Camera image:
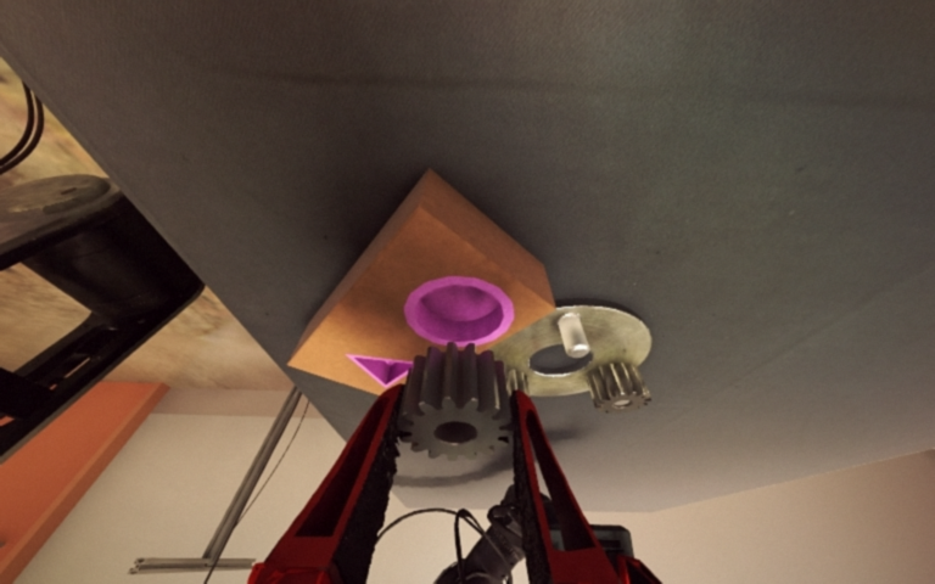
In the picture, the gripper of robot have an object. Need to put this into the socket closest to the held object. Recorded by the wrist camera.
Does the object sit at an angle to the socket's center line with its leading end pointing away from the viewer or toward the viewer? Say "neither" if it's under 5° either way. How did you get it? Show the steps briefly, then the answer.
If it were straight, the object would be seen about 63° from end-on
It's seen about 51° from end-on
Its rear end leans 63 - 51 = 12° toward the viewer, so its leading end points away from the viewer
Answer: Away
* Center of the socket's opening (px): (459, 316)
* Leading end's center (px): (457, 375)
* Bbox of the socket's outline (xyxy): [415, 285, 503, 341]
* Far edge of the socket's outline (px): (458, 341)
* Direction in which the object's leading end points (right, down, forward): [-0.01, -0.56, 0.83]
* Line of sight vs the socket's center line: 51°
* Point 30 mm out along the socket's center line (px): (457, 369)
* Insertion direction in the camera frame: [0.01, -0.71, 0.70]
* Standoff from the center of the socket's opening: 33.3 mm
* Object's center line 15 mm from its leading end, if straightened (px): (456, 411)
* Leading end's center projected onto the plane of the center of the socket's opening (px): (459, 316)
